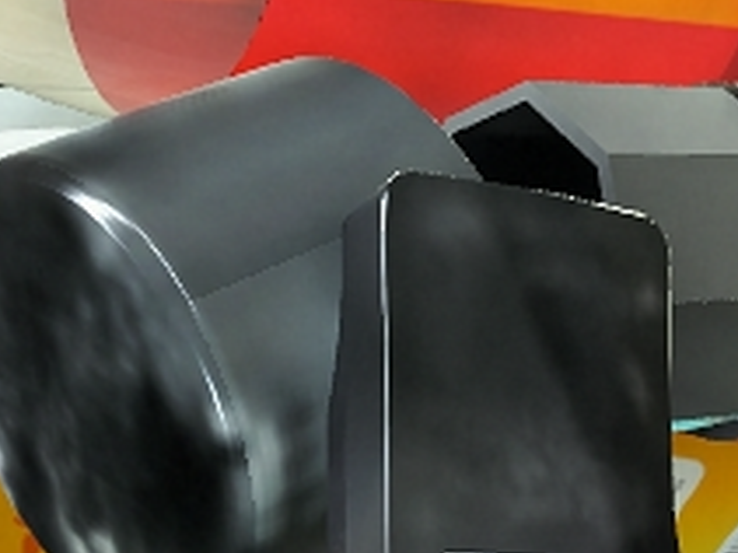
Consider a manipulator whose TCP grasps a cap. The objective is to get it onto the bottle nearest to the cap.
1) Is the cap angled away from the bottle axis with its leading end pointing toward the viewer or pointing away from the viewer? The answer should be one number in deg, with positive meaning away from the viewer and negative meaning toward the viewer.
4

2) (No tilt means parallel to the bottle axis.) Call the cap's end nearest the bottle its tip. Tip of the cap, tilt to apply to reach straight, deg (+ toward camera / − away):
4°

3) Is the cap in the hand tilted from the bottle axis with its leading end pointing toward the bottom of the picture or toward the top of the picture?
up

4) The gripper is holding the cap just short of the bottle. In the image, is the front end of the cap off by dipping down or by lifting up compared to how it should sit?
up
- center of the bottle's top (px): (510, 268)
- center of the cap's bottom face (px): (372, 276)
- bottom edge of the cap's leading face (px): (437, 496)
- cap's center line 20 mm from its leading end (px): (137, 385)
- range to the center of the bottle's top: 14.5 cm
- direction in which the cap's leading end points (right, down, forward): [0.66, -0.26, 0.71]
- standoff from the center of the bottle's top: 12.2 mm
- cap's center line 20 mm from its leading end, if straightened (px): (112, 288)
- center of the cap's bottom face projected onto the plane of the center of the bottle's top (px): (507, 270)
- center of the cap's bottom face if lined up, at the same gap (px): (374, 273)
